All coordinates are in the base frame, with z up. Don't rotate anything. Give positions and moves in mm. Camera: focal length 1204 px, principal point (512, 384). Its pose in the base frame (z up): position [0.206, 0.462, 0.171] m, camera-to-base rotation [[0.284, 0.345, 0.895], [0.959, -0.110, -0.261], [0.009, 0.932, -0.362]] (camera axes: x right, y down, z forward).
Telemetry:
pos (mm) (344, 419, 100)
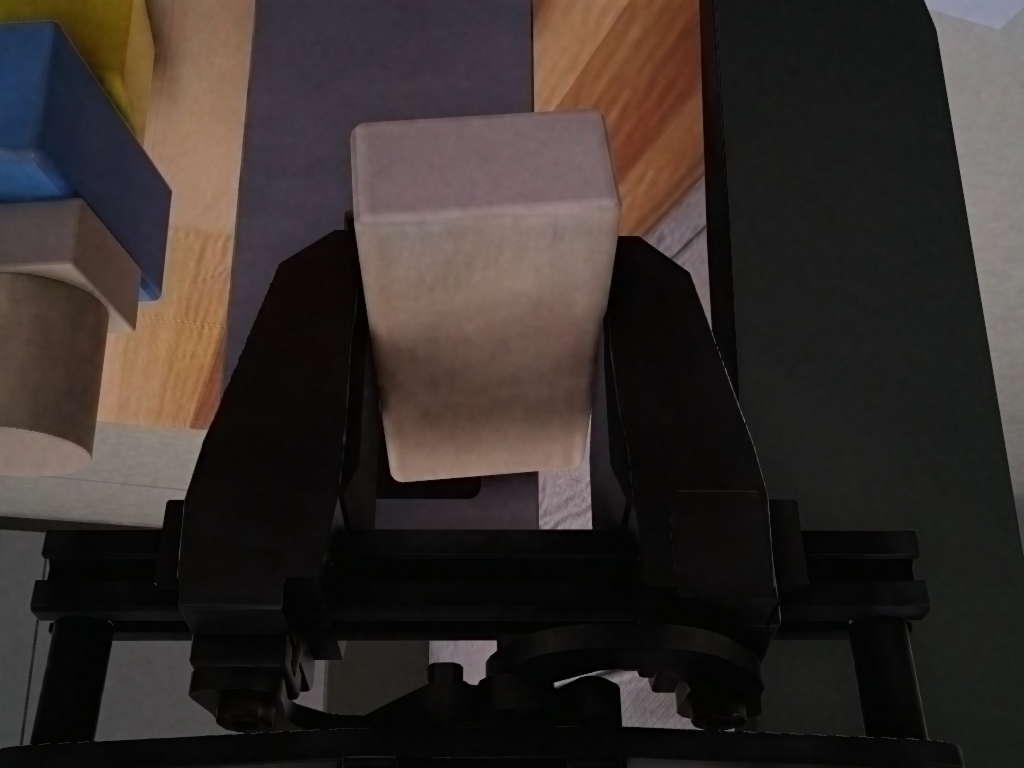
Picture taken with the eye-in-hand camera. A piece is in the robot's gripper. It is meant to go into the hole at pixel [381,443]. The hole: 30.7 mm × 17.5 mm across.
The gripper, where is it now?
(344, 419, 100)
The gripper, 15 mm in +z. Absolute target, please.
(344, 419, 115)
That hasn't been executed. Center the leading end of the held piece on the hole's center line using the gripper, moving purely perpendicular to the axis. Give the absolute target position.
(339, 404, 101)
